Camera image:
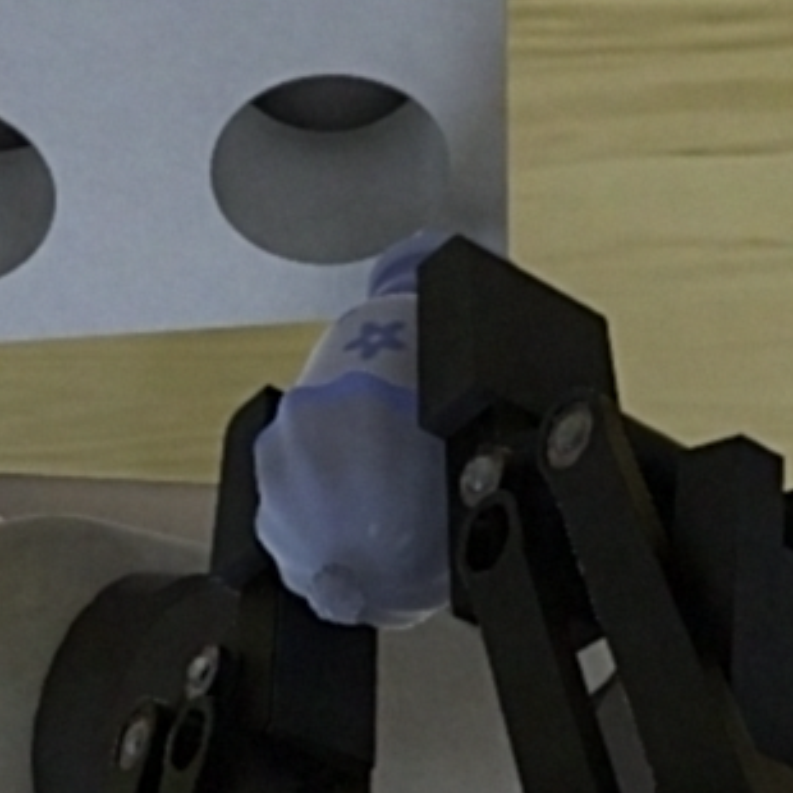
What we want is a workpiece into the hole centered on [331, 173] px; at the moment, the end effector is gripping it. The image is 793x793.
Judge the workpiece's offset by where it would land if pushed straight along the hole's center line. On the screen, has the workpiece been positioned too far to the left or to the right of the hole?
It has been positioned too far to the right.
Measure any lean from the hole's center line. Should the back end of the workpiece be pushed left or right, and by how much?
Right, 19°
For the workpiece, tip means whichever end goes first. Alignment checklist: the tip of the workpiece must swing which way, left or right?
left
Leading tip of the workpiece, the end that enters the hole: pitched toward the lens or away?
Away
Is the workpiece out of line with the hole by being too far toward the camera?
No
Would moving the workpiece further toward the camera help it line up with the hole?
Yes
